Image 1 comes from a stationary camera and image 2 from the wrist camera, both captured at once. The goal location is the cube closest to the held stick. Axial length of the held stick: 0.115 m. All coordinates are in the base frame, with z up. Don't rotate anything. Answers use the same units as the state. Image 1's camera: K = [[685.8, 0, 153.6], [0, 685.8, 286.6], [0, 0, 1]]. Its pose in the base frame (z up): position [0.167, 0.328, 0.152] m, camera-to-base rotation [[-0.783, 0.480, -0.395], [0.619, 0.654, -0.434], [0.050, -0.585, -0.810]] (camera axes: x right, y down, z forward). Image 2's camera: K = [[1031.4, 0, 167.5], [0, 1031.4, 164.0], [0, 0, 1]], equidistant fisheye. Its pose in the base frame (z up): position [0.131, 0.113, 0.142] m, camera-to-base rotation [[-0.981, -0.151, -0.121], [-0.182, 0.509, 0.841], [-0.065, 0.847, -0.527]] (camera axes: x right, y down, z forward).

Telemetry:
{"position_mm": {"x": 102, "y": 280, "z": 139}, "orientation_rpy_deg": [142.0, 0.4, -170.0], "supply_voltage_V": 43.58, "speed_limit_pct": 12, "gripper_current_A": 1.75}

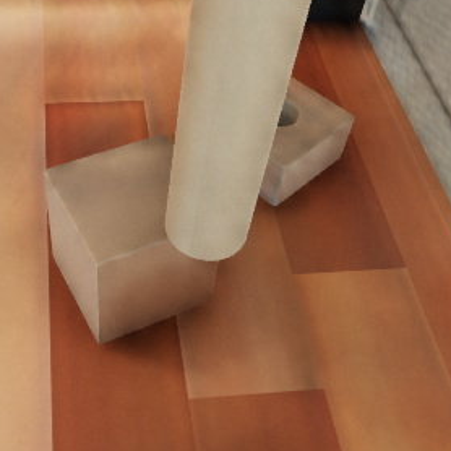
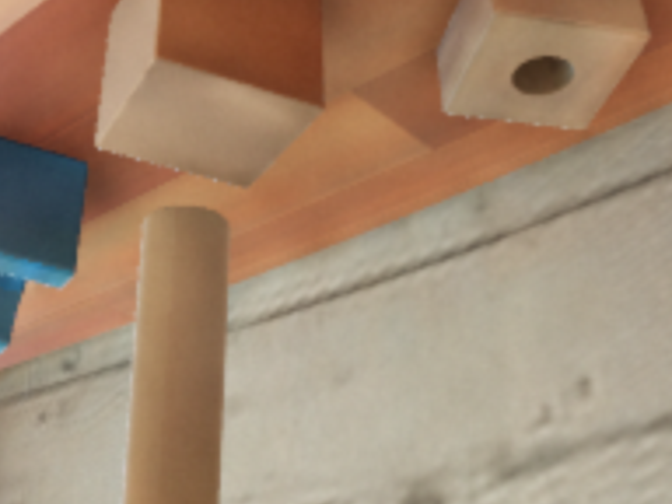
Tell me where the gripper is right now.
{"x": 102, "y": 280, "z": 139}

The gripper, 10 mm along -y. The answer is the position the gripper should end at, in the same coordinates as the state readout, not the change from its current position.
{"x": 102, "y": 270, "z": 139}

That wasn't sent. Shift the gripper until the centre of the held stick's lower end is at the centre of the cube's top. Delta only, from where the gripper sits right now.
{"x": 1, "y": -20, "z": -7}
